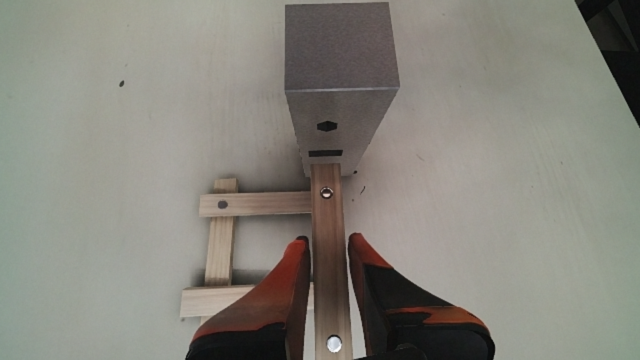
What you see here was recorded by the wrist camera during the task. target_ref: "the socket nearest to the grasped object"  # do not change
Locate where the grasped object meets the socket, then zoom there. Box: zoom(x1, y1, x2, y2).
zoom(260, 130, 420, 290)
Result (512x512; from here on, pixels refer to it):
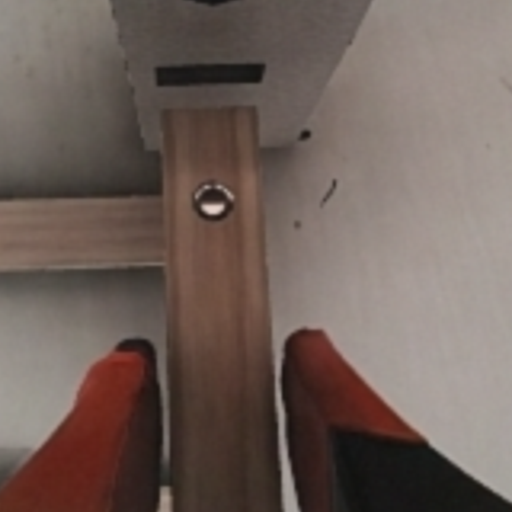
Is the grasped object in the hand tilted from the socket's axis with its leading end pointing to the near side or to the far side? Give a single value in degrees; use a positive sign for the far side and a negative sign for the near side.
+2
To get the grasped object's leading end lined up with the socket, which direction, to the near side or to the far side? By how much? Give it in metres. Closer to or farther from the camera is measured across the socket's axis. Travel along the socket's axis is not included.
0.0033 m to the far side
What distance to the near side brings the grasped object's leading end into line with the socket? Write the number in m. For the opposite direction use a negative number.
-0.0033
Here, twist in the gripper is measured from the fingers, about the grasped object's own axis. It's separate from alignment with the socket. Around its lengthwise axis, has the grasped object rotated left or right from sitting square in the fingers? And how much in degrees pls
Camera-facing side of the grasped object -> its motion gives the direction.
2° right
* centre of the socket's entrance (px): (209, 74)
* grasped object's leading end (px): (208, 113)
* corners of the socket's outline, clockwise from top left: (153, 66), (266, 62), (261, 83), (156, 86)
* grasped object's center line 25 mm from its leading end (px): (214, 243)
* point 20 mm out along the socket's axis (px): (213, 172)
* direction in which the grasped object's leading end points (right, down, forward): [-0.04, -0.96, 0.27]
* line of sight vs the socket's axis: 69°
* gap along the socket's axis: 0.0091 m
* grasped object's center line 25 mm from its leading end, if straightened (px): (213, 243)
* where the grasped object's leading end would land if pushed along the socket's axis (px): (206, 69)
